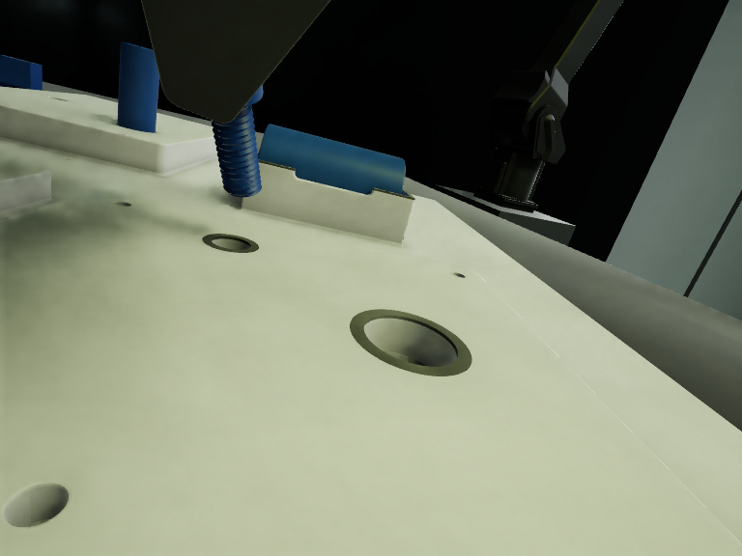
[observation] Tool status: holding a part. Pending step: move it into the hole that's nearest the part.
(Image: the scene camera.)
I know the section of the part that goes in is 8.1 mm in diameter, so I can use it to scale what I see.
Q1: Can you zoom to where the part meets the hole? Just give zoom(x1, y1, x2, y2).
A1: zoom(130, 90, 350, 310)
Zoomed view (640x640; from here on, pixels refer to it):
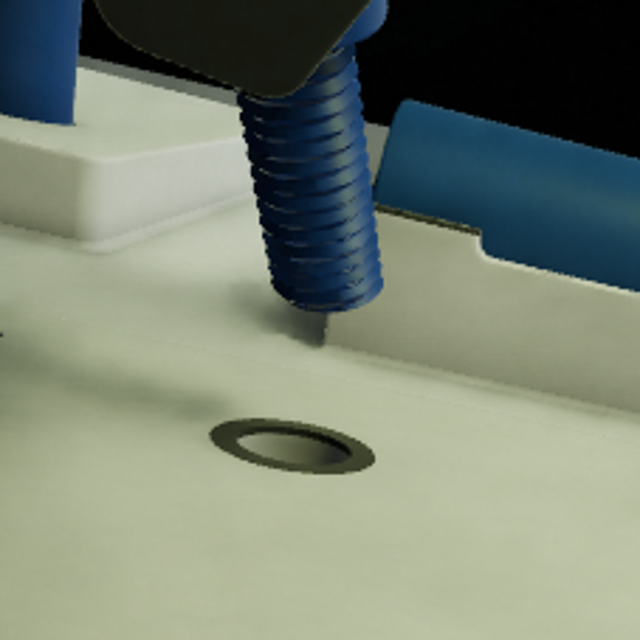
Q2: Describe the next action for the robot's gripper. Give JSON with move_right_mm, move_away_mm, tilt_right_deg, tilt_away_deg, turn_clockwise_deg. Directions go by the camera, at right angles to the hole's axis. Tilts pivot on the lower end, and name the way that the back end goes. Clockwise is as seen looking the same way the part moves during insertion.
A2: {"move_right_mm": -0.8, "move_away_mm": -0.2, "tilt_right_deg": 14, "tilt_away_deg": 23, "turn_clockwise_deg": 0}
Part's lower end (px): [328, 284]
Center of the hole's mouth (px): [294, 445]
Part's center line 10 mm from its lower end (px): [309, 163]
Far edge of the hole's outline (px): [297, 428]
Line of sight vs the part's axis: 57°
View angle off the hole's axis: 72°
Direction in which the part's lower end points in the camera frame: [-0.09, 0.70, 0.71]
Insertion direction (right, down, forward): [-0.25, 0.91, 0.33]
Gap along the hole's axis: 13.2 mm
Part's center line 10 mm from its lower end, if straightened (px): [348, 151]
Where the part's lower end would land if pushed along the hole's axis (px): [304, 445]
